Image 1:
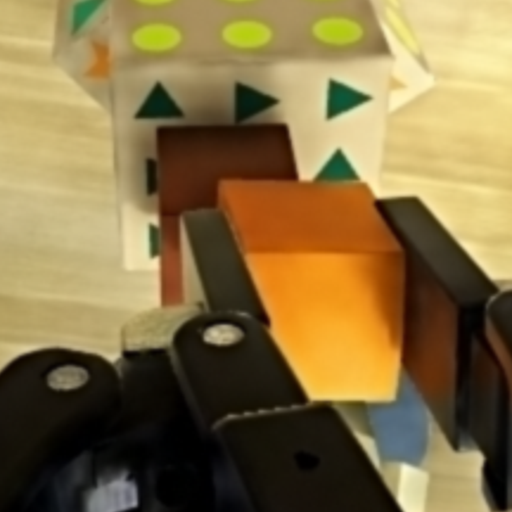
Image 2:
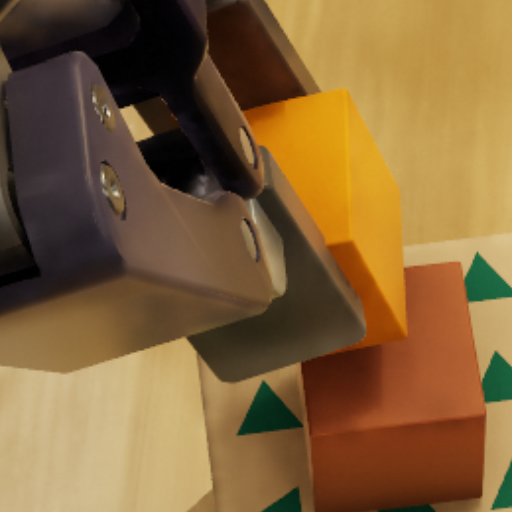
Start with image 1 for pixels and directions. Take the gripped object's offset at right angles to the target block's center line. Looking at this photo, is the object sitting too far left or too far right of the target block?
It's sitting too far right.

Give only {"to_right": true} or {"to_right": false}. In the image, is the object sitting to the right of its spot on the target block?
{"to_right": true}

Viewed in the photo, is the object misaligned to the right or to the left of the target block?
Right

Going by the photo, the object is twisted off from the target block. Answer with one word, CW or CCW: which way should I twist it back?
CCW

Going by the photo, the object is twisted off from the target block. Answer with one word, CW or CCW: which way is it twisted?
CW

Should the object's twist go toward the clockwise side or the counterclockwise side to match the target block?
counterclockwise

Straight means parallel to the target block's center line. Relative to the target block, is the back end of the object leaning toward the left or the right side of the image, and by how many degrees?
Toward the right side, 6 degrees

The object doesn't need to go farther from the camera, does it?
Yes, it does.

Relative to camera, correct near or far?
Far

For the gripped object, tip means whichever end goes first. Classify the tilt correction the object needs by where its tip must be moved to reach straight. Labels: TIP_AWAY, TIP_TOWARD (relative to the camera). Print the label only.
TIP_TOWARD

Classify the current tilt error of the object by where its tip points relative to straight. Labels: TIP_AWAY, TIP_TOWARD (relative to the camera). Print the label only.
TIP_AWAY

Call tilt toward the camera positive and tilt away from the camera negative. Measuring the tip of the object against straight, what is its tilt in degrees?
-16°
